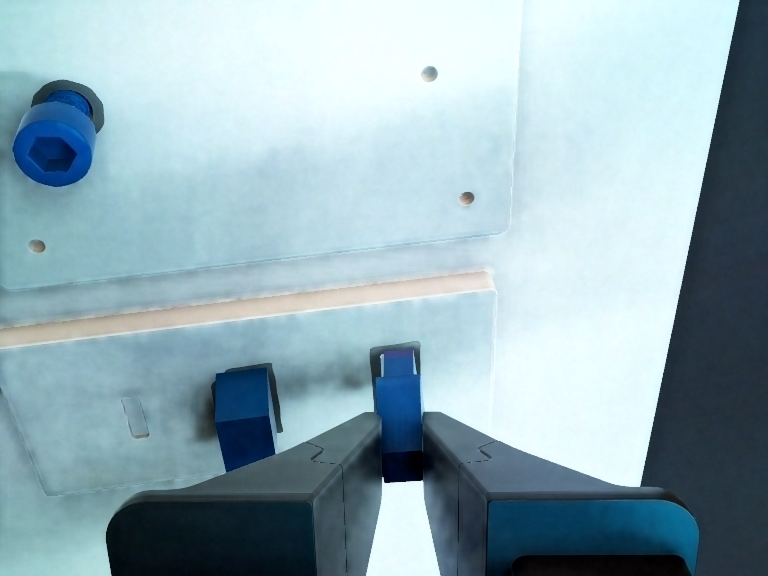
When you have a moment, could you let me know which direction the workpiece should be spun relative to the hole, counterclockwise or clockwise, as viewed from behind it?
Clockwise

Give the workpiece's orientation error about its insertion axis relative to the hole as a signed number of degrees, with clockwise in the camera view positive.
-5°

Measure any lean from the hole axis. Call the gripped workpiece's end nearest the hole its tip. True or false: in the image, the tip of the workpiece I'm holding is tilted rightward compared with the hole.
True

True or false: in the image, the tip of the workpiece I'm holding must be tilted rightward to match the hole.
False

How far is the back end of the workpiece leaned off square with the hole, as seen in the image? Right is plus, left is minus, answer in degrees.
-9°

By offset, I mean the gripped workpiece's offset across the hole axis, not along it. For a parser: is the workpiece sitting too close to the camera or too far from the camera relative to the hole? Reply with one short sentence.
It is too close to the camera.

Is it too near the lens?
Yes

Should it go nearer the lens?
No

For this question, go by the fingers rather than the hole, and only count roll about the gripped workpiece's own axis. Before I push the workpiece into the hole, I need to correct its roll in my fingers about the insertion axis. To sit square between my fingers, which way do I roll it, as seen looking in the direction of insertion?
Clockwise
